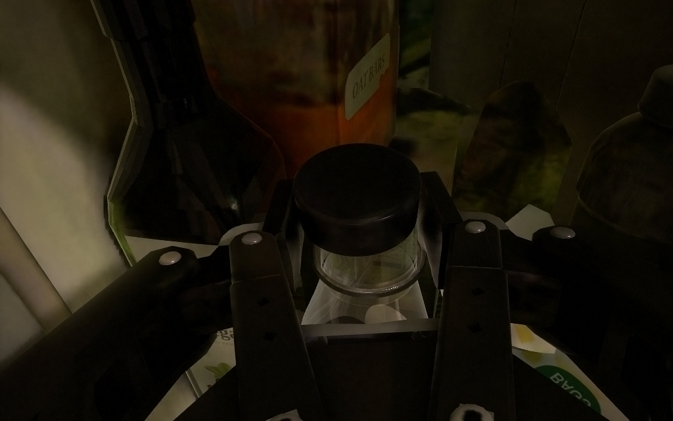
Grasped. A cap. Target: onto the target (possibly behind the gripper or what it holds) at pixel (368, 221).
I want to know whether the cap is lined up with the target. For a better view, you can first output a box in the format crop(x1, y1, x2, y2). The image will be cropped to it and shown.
crop(250, 100, 460, 310)
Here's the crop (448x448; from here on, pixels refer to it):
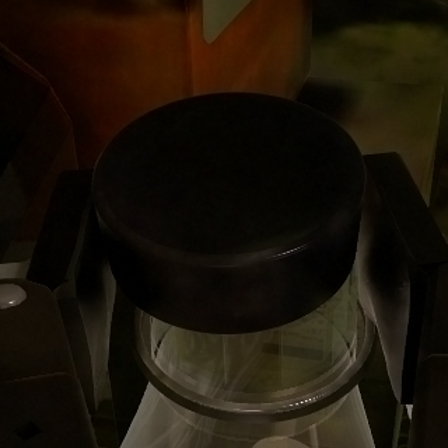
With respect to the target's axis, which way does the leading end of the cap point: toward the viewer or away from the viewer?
Away
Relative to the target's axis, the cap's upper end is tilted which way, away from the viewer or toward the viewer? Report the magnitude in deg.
Toward, 3°
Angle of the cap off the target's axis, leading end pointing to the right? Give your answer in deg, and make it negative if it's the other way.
+2
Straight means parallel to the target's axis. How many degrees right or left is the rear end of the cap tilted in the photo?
2° left.
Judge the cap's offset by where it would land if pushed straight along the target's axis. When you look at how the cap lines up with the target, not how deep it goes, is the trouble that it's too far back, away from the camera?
No
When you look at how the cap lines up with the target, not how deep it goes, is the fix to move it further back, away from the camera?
Yes
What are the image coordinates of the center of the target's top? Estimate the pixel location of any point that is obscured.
(252, 258)
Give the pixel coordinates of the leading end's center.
(231, 244)
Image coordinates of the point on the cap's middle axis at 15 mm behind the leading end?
(225, 167)
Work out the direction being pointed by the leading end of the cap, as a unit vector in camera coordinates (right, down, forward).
[0.09, 0.74, 0.67]
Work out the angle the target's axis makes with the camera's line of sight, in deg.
50°
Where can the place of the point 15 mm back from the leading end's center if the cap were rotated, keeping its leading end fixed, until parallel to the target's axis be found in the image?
(230, 163)
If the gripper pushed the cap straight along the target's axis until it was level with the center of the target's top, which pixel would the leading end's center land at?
(231, 261)
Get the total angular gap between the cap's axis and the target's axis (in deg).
4°
